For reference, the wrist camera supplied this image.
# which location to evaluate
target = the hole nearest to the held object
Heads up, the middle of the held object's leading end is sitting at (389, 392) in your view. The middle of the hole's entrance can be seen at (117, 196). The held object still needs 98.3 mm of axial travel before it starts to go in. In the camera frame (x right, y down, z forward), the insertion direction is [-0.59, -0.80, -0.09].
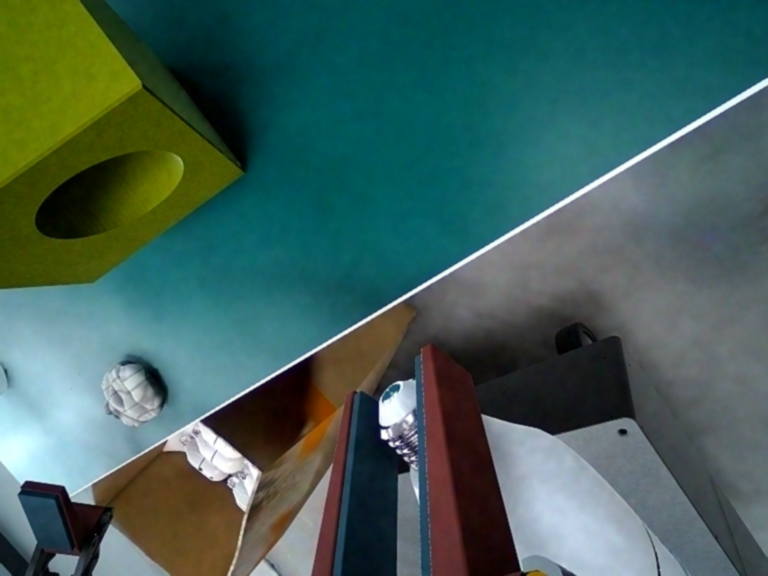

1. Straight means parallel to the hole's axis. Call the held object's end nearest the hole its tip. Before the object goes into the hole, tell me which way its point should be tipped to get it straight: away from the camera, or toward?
Away
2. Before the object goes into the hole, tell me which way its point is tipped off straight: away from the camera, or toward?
Toward
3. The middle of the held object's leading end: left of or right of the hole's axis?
Right
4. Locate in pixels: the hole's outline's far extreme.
(141, 215)
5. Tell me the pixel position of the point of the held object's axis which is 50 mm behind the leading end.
(485, 488)
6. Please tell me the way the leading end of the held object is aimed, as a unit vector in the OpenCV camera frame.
[-0.67, -0.72, -0.19]
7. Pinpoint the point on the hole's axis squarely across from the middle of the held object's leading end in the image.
(315, 446)
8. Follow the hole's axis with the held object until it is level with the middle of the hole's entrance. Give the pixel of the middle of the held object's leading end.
(197, 137)
